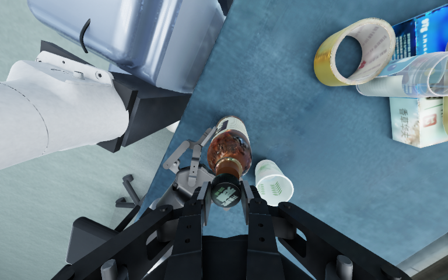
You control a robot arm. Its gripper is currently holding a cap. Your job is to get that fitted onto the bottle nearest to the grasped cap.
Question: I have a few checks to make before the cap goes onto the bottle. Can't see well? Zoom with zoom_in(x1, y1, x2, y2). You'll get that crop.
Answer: zoom_in(190, 140, 290, 240)
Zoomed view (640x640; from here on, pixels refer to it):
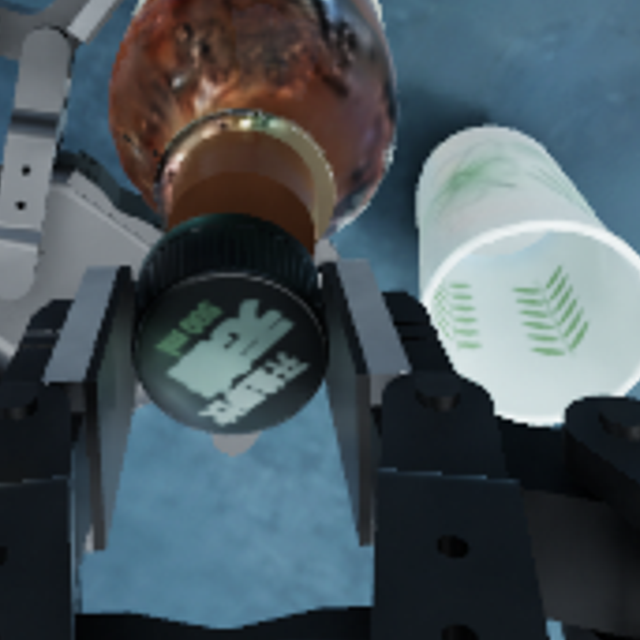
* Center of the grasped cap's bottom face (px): (228, 293)
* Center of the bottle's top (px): (240, 238)
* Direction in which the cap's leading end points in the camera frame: [0.01, -0.29, 0.96]
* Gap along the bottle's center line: 3 mm
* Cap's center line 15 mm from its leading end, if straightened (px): (219, 354)
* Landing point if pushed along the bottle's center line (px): (229, 282)

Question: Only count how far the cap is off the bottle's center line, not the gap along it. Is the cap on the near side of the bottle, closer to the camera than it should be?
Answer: No

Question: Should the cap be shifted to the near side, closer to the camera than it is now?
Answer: Yes

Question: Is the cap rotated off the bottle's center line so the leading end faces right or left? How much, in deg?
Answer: Left, 5°
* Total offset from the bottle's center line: 9 mm
